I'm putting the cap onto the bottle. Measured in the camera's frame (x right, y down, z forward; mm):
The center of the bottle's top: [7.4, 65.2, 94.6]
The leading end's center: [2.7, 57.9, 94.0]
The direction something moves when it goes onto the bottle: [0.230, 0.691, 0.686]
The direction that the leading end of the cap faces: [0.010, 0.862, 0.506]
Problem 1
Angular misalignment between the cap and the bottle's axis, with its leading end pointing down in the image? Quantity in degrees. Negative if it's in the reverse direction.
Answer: 14
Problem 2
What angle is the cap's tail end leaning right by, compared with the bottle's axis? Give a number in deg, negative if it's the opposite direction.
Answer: 12
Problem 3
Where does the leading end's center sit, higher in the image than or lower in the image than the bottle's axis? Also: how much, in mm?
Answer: higher, 5 mm
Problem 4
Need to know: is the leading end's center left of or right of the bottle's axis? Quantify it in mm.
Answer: left, 3 mm
